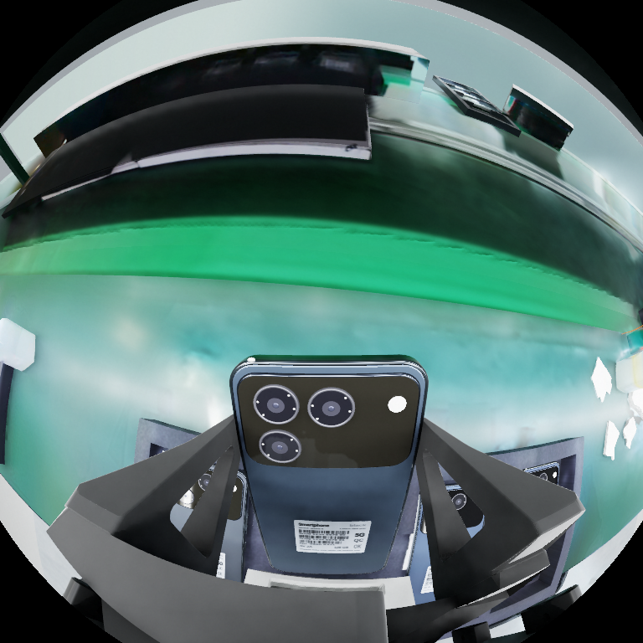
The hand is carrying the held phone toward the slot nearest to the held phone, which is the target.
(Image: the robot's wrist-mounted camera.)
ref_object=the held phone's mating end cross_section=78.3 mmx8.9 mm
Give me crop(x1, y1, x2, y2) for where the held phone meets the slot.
crop(130, 270, 500, 640)
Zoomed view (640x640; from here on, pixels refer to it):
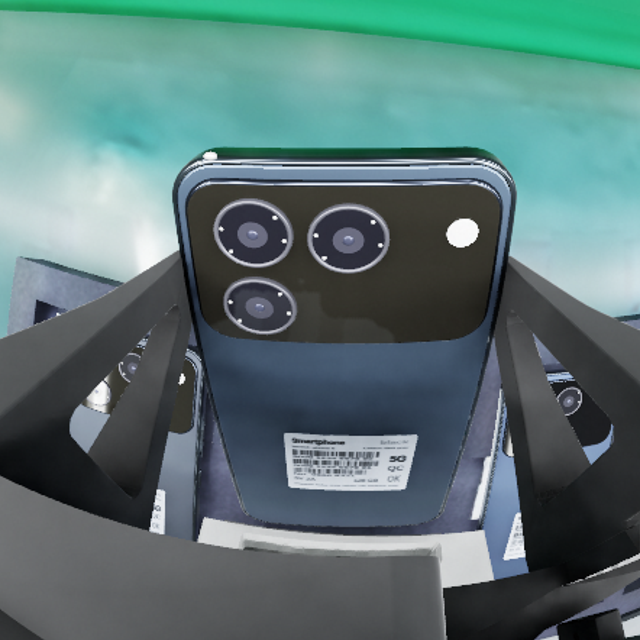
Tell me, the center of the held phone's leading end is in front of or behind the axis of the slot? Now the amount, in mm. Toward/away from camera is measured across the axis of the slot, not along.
Behind, 14 mm
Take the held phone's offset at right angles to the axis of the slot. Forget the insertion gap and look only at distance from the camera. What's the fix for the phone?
Move it toward the camera.
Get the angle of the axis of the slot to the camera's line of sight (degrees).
20.7°
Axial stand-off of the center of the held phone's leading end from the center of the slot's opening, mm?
7 mm
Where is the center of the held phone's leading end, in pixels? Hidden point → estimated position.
(343, 520)
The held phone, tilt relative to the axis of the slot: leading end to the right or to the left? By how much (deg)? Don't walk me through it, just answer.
Right, 6.9°
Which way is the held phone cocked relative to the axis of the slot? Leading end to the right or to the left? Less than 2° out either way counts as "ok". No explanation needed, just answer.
Right
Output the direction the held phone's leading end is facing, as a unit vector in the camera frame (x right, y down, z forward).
[0.02, 0.99, 0.17]
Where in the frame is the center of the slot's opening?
(341, 554)
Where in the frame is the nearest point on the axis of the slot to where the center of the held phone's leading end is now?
(344, 549)
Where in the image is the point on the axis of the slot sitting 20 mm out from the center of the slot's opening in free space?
(348, 538)
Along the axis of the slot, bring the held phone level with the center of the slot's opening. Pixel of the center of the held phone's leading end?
(341, 526)
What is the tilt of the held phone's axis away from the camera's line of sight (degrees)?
25.5°
